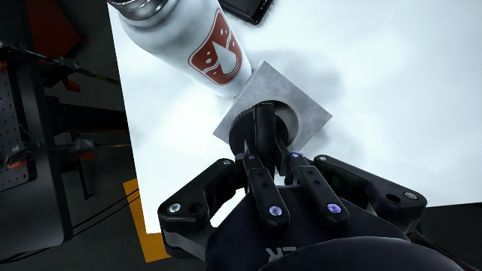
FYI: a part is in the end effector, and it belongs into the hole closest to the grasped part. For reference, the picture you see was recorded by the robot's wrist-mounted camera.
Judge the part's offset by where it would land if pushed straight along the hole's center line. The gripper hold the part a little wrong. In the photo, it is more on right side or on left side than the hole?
Left side
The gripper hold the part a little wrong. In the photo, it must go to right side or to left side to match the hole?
Right side
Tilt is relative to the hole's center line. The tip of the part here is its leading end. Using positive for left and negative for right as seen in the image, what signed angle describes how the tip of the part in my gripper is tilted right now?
4.3°
